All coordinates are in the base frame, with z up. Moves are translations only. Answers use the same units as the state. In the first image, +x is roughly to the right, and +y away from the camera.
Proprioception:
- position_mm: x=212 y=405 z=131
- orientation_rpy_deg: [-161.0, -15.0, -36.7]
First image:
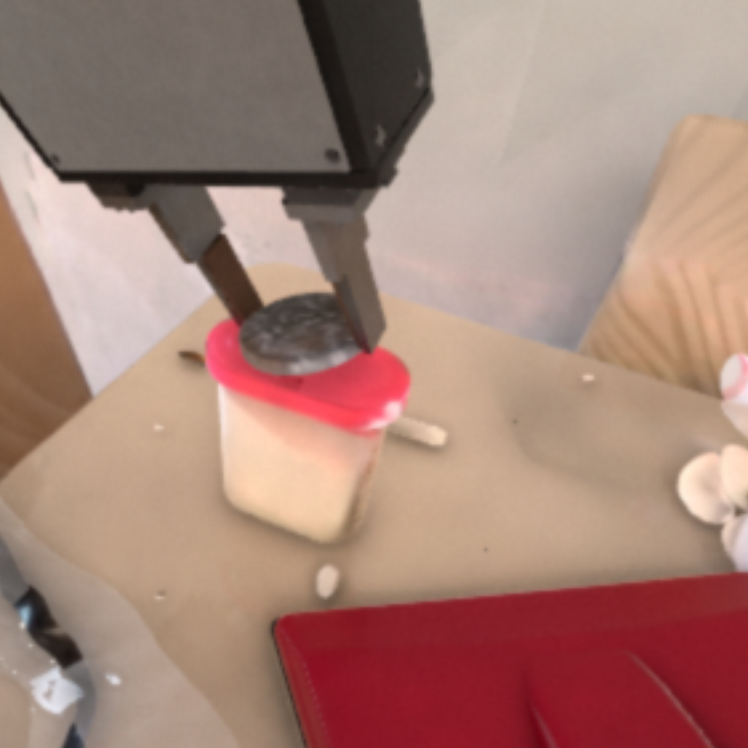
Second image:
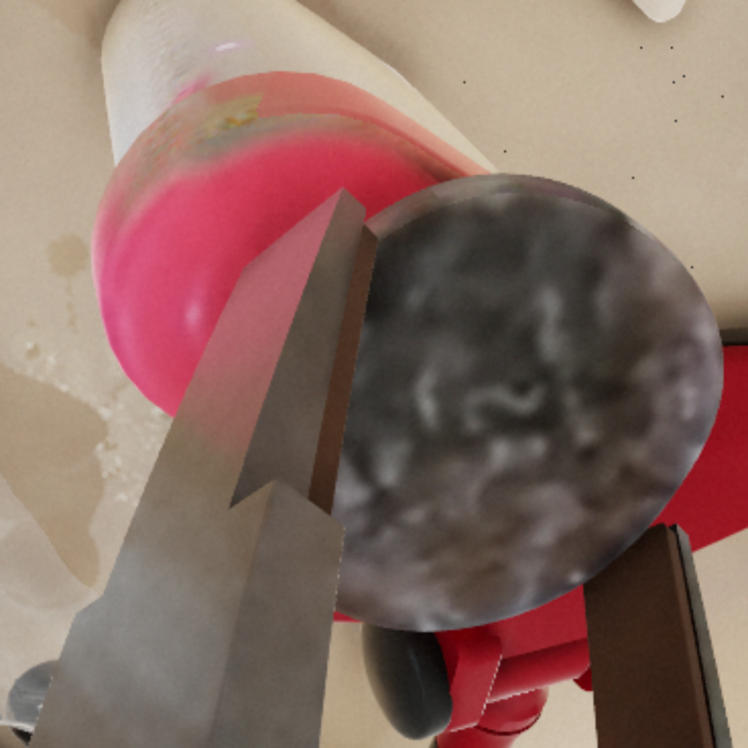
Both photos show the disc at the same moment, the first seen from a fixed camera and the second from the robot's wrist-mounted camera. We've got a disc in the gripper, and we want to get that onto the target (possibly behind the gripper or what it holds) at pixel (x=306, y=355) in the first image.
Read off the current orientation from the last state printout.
[-161.0, -15.0, -36.7]

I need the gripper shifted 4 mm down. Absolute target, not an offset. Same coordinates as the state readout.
x=212 y=405 z=127
